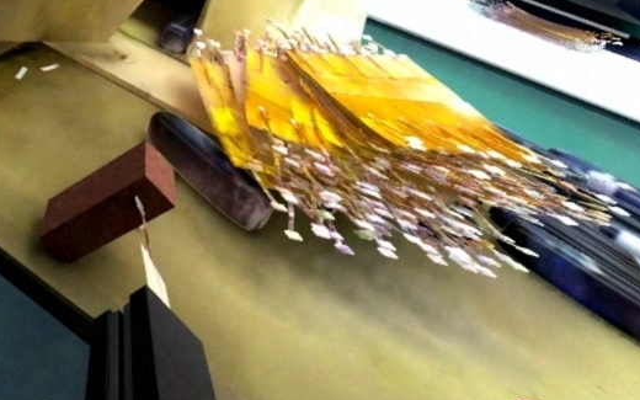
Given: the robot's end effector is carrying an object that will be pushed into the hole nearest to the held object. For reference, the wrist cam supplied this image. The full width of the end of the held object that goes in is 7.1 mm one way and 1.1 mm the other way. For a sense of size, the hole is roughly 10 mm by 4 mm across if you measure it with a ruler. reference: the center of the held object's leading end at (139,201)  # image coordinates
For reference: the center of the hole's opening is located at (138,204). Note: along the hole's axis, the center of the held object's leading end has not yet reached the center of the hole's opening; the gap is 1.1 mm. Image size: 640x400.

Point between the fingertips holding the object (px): (147,334)
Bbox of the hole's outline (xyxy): [128, 196, 147, 213]
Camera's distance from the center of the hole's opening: 24.8 cm
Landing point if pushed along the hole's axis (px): (139,200)

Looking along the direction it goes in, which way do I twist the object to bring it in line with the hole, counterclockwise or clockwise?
Twist it 14° counterclockwise.

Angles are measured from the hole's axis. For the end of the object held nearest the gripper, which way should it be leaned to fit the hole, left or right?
left

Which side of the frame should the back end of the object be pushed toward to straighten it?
Left

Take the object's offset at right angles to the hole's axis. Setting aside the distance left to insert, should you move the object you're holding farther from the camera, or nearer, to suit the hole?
Farther

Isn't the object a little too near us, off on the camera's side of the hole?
Yes

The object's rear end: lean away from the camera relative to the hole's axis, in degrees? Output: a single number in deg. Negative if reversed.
-7

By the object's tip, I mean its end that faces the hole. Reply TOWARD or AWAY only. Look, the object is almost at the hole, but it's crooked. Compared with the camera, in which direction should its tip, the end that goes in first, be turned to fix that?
TOWARD
